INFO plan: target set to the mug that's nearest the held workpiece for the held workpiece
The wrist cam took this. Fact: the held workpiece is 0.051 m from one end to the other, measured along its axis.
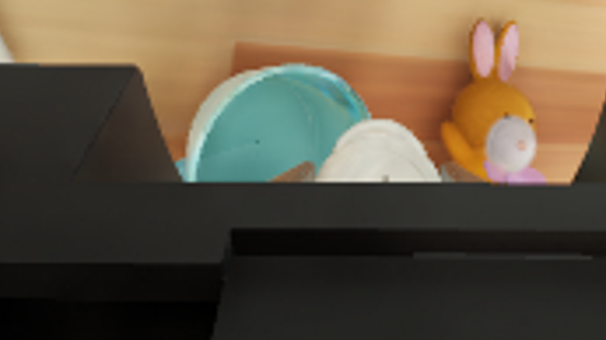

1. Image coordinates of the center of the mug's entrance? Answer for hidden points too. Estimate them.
(290, 169)
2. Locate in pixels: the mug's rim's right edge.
(374, 159)
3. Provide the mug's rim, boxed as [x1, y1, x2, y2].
[195, 70, 374, 275]
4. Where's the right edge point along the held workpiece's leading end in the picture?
(429, 171)
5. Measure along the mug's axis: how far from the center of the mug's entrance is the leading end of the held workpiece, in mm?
Hard to tell from this far: roughly 4 to 27 mm. A closer look would help.
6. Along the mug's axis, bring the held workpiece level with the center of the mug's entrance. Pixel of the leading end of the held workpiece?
(357, 161)
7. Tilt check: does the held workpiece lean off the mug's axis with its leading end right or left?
right
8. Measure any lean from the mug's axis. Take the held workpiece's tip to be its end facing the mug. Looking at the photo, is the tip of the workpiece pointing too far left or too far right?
It's pointing too far right.
